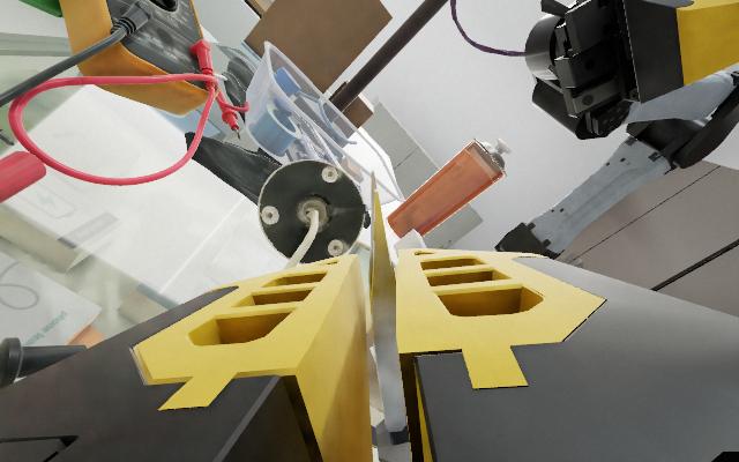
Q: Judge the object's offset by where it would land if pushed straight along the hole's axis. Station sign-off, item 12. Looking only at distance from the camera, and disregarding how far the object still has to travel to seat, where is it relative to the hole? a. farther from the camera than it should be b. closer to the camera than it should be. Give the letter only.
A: a
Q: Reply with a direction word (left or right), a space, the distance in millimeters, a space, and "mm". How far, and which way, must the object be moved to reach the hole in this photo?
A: right 1.6 mm
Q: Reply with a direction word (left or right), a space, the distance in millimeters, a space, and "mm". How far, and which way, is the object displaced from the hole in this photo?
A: left 1.6 mm
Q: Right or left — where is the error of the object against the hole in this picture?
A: Left
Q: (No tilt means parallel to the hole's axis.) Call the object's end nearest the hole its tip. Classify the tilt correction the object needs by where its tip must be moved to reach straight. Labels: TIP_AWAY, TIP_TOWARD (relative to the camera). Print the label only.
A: TIP_TOWARD
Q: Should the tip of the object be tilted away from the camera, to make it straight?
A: No
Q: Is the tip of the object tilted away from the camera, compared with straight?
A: Yes
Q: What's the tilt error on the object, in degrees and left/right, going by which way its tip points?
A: 8.6° left
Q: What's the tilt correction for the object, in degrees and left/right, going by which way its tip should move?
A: 8.6° right
